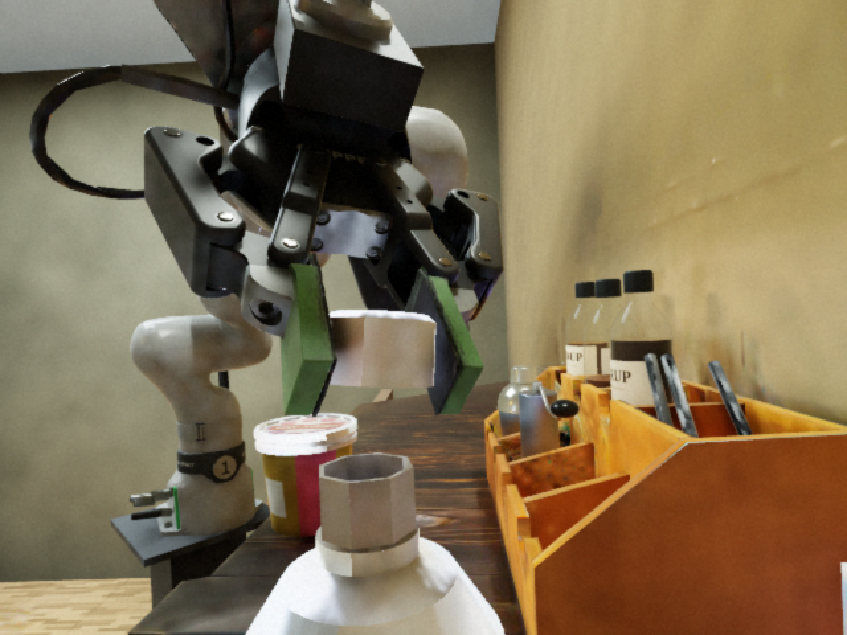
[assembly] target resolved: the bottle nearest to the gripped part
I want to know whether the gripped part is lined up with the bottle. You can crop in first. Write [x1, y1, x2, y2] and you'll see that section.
[260, 270, 520, 530]
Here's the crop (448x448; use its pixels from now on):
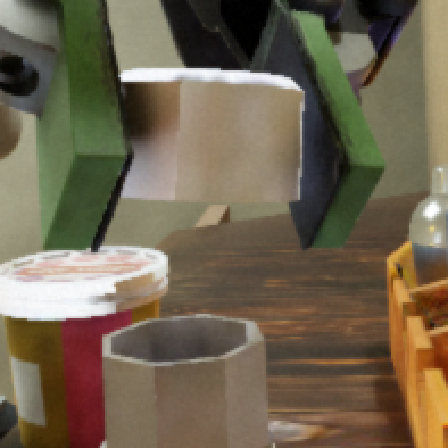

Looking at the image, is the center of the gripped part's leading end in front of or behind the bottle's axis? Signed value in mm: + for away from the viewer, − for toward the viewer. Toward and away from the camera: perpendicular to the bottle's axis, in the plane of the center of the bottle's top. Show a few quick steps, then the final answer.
Bottom at (203, 196), bottle at (182, 337)
Gap along the axis ≈ 22.1 mm
Pushed straight on, it lands at (209, 325)
Its miss has a component of 9.3 px away from the viewer
Scale that way ≈ 1.75 px/mm
Offset = 9.3 / 1.75 = 5.3 mm
Answer: 5.3

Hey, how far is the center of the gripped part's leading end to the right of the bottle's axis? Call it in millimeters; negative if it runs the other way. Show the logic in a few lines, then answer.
Bottom at (203, 196), bottle at (182, 337)
Gap along the axis ≈ 22.1 mm
Pushed straight on, it lands at (209, 325)
Its miss has a component of 26.7 px to the right
Scale that way ≈ 6.01 px/mm
Offset = 26.7 / 6.01 = 4.4 mm
Answer: 4.4

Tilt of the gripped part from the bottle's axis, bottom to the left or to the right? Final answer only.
Left

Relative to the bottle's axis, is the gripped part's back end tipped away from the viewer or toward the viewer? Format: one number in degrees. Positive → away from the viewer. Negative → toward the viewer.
5

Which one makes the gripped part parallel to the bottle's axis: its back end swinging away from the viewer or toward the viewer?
Toward

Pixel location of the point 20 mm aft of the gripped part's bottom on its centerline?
(208, 79)

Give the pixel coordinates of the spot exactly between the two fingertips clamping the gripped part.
(223, 209)

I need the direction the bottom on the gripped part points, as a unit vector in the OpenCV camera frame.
[-0.04, 1.00, -0.08]

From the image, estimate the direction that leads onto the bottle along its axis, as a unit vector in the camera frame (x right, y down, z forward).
[0.05, 1.00, 0.01]

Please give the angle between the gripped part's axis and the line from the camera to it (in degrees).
87 deg

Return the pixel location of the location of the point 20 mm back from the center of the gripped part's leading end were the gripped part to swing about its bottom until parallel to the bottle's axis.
(197, 79)
